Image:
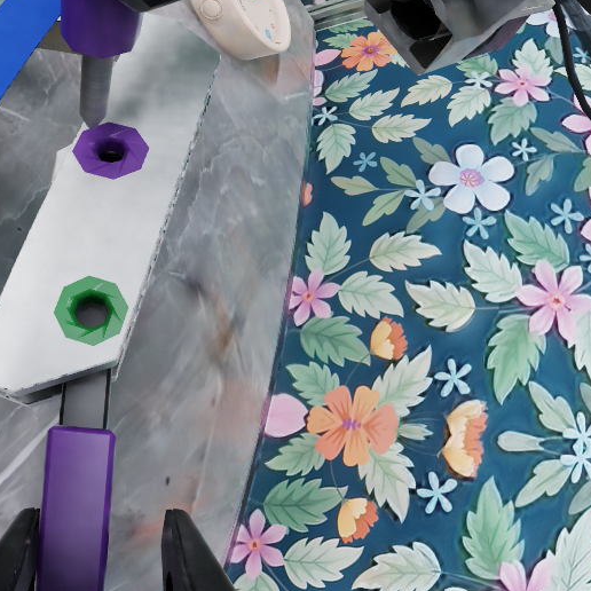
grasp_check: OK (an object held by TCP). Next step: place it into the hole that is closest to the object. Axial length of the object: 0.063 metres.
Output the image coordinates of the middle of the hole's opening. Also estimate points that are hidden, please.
x=110, y=149

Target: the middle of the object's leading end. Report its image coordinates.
x=92, y=125

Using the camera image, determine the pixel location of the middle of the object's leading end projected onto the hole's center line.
x=111, y=129

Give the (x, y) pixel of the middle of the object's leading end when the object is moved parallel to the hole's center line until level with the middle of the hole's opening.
x=92, y=144

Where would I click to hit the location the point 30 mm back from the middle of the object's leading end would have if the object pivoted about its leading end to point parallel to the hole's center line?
x=87, y=18

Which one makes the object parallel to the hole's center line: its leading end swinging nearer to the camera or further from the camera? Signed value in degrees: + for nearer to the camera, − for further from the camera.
5.3

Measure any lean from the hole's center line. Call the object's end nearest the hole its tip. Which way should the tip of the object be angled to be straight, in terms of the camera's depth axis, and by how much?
Toward the camera, 5.3°

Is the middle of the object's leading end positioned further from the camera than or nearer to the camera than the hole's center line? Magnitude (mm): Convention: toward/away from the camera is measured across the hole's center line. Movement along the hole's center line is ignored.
further, 2 mm

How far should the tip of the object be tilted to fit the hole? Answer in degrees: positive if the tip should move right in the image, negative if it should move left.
+4.4°
